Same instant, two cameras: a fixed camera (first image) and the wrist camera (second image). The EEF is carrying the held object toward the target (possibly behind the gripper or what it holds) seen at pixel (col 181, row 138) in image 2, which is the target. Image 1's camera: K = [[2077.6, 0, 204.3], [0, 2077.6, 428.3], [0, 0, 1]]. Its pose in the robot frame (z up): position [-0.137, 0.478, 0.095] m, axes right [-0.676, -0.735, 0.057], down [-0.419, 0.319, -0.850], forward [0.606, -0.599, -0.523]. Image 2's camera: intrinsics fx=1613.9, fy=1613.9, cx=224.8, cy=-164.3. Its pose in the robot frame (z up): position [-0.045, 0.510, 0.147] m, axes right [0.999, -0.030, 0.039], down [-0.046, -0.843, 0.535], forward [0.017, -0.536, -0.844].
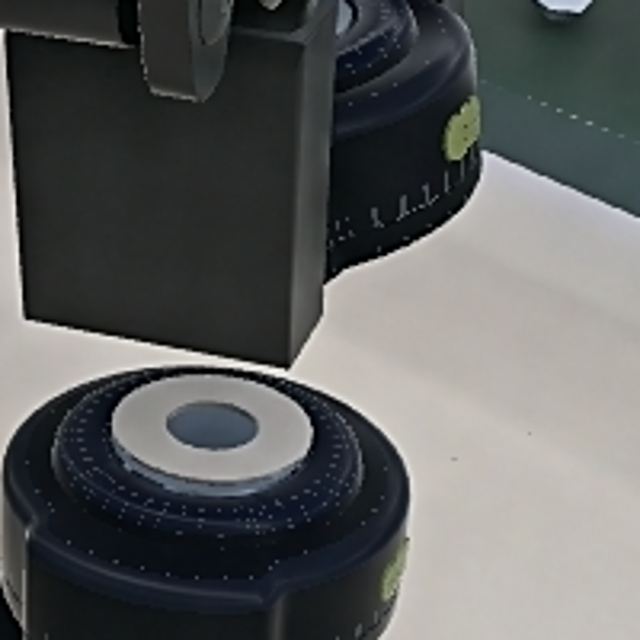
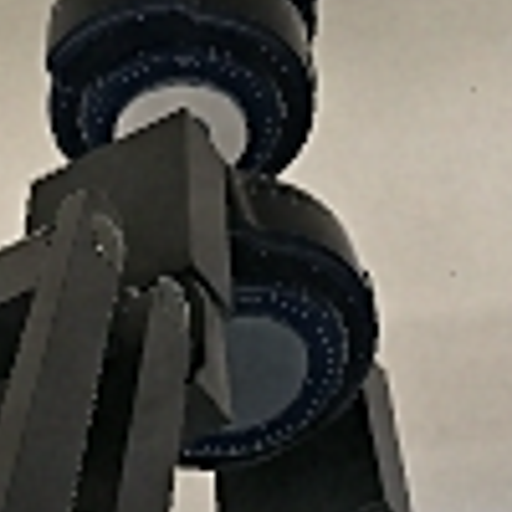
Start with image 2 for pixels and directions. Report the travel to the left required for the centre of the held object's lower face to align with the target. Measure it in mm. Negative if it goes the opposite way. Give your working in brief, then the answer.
Leading end at (211, 284), target at (181, 138)
Gap along the axis ≈ 14.8 mm
Pushed straight on, it lands at (206, 180)
Its miss has a component of 24.4 px to the right
Scale that way ≈ 9.25 px/mm
Offset = 24.4 / 9.25 = 2.6 mm
Answer: 2.6

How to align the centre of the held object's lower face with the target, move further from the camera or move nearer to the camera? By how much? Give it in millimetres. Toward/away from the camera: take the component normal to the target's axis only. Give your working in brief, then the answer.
Image 2: leading end at (211, 284), target at (181, 138)
Image 1: leading end at (266, 196), target at (212, 422)
Let g be the gap along the axis, d the offset away from image 2's camera, and s the offset to the right in image 2
s ≈ 2.6 mm
In image 2 it looks 14.7 mm out along the axis: 0.68 g + 0.73 d - 0.01 s = 14.7
In image 1 it looks 2.7 mm across the axis (right is positive): 0.72 d - 0.69 s = 2.7
Solving: g = 15.0 mm, d = 6.2 mm
Answer: nearer, 6.2 mm

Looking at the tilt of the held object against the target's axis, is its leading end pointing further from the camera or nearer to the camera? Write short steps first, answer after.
If it were straight, the held object would be seen about 48° from end-on
It's seen about 41° from end-on
Its tail end leans 48 - 41 = 7° nearer to the camera, so its leading end points further from the camera
Answer: further

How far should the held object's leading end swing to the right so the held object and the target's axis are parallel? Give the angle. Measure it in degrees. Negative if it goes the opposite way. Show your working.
Leading end at (211, 284)
10 mm back along its center line: (228, 352)
If it were straight, that would be at (214, 364)
The difference has a component of 14.3 px to the right
At about 10.41 px/mm, that's 14.3 / 10.41 = 1.4 mm
Its tail end leans asin(1.4 / 10) = 8° that way, so its leading end points to the left
Answer: 8
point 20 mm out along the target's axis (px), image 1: (230, 162)
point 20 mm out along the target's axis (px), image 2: (184, 281)
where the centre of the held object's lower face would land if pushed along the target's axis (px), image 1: (251, 381)

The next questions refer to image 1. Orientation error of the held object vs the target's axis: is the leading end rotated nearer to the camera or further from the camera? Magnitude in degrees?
0 degrees

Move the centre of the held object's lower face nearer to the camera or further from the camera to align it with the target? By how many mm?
nearer, 6.3 mm

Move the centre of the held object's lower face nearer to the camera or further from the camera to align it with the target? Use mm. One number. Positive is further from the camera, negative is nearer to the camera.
-6.3

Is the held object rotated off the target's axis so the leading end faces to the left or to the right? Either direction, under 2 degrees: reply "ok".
right
